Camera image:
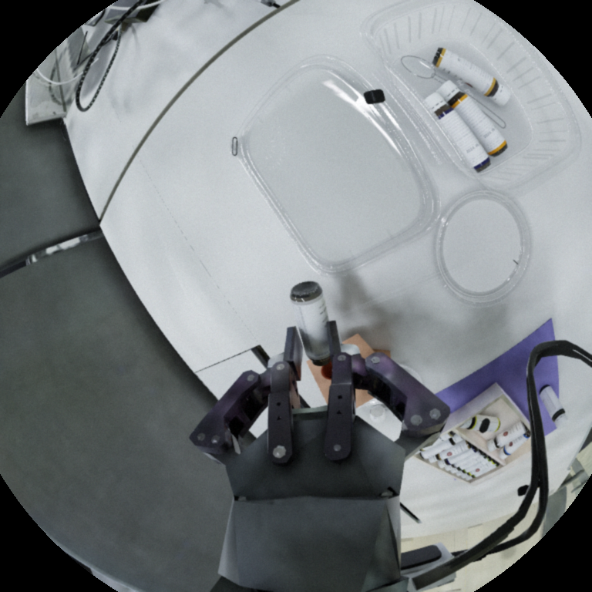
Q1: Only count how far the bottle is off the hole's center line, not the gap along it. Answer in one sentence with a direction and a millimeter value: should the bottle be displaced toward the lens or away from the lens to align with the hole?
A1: It should be displaced 6.3 mm away from the lens.
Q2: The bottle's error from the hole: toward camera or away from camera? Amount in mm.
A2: Toward camera, 6.3 mm.
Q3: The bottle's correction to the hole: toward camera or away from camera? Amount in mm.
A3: Away from camera, 6.3 mm.
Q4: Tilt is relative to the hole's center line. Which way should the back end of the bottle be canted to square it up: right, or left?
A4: It should be canted left.
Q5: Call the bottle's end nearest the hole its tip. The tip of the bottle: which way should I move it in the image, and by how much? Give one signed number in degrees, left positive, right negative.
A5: -9°
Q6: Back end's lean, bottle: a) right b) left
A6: a
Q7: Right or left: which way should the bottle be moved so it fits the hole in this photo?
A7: right
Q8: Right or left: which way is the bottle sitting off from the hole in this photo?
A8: left
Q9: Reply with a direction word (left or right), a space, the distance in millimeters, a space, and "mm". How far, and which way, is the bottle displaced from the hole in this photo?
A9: left 7.1 mm
